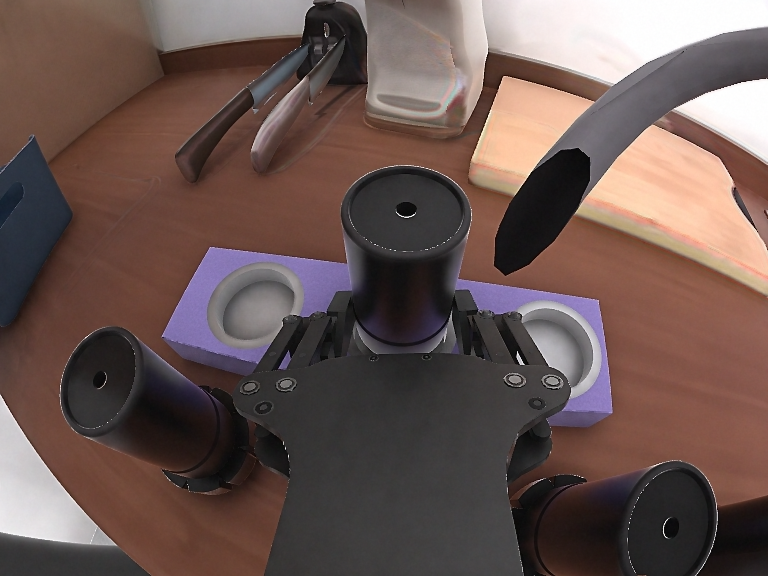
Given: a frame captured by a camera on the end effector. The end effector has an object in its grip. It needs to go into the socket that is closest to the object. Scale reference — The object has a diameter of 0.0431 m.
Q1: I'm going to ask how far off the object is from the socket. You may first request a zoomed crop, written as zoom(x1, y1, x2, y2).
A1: zoom(220, 120, 560, 460)
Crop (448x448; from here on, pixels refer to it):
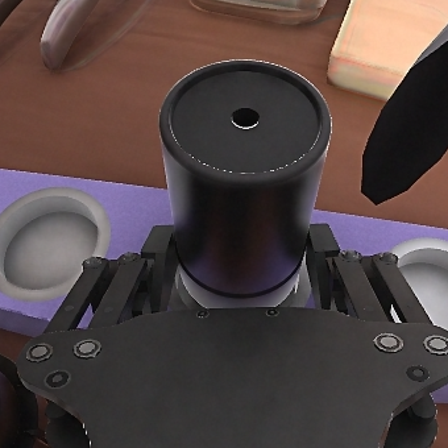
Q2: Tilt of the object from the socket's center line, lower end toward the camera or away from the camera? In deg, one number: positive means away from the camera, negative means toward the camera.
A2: 4
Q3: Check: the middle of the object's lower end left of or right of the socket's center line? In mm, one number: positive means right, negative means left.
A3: 0.7
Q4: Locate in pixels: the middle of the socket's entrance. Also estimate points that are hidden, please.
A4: [236, 271]
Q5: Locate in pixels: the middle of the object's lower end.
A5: [239, 261]
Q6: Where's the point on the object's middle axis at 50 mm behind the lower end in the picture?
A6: [243, 177]
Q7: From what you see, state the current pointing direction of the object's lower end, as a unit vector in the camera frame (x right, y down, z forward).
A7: [0.02, 0.52, 0.85]
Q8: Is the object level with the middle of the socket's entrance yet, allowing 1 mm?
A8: no
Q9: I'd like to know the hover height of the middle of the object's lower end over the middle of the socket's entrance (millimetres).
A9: 7.1 mm
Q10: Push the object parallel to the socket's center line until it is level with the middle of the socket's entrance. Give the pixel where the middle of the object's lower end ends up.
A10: [238, 271]
